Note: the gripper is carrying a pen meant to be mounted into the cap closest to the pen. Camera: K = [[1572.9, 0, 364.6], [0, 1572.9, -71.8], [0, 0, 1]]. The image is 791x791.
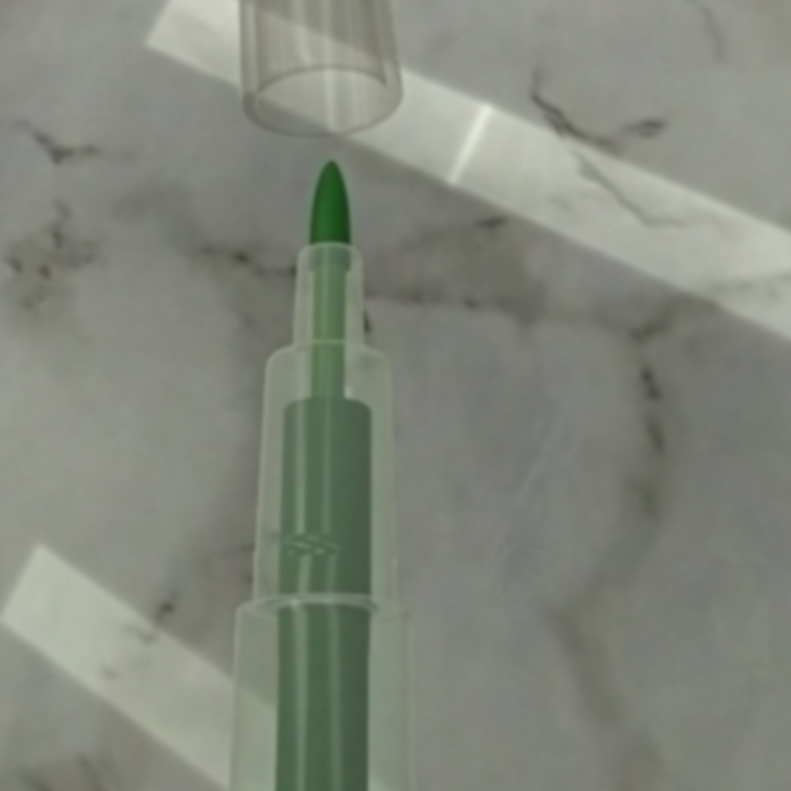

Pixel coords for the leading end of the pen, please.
[331, 160]
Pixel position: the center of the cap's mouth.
[322, 103]
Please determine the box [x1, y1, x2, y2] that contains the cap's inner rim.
[256, 70, 388, 133]
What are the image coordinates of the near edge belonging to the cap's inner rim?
[319, 71]
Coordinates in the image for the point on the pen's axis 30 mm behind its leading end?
[323, 669]
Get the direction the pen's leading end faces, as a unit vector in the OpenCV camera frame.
[0.00, -0.84, 0.54]
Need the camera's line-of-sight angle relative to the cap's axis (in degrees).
62°
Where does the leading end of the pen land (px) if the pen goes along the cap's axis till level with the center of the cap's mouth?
[327, 118]
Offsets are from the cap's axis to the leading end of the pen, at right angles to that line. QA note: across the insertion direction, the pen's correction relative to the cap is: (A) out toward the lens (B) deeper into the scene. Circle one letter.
A
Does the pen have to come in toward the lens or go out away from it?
in
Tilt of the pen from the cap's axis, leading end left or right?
Right
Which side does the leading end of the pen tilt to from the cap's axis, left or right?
Right
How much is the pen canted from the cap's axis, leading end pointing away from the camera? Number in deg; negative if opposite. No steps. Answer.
-1
